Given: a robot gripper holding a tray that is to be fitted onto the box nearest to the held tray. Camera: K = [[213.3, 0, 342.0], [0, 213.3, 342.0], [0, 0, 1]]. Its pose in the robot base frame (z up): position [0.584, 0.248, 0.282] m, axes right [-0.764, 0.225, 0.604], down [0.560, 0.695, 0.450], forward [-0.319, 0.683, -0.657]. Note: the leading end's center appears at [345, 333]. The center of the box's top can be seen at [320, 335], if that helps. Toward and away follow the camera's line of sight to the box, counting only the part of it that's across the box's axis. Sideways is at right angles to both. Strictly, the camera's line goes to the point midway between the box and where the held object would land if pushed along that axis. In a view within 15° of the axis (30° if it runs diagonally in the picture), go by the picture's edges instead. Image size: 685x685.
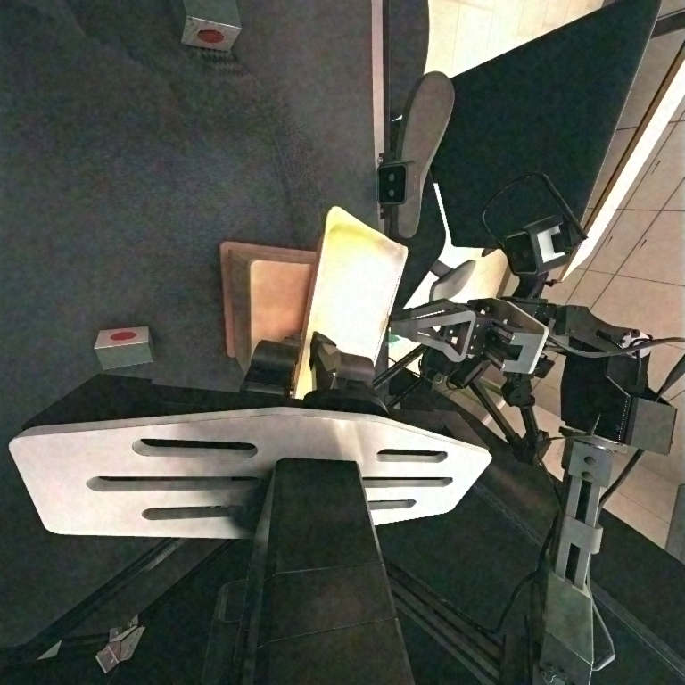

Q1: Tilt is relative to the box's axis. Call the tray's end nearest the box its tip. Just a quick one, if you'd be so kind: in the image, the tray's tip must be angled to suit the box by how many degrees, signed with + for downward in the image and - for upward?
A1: -10°

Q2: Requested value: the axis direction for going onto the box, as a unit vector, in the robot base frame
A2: [0.00, 0.00, -1.00]

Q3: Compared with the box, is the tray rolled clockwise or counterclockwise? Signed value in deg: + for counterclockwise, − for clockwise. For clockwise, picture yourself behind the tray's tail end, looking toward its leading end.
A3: -7

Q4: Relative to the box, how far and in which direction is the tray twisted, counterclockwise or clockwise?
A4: It's twisted 7° clockwise.

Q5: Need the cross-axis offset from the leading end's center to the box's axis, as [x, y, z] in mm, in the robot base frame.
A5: [20.5, -1.1, 0.0]

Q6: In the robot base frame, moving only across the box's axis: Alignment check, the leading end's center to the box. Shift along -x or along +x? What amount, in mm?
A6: +x, 20.5 mm

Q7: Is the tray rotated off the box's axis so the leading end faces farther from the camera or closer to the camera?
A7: Closer

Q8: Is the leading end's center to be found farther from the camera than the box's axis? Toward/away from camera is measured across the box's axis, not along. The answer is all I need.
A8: Yes

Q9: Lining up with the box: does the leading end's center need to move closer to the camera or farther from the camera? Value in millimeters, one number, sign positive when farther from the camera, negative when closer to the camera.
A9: -9.8
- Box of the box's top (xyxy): [249, 258, 382, 407]
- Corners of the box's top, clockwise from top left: [249, 258], [382, 270], [356, 373], [251, 407]
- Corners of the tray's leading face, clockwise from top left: [319, 216], [396, 254], [358, 390], [284, 429]
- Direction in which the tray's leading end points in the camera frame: [-0.76, -0.36, 0.54]
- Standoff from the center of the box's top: 19.8 mm
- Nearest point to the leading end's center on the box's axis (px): [330, 343]
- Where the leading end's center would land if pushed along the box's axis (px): [335, 326]
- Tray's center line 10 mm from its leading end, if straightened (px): [351, 337]
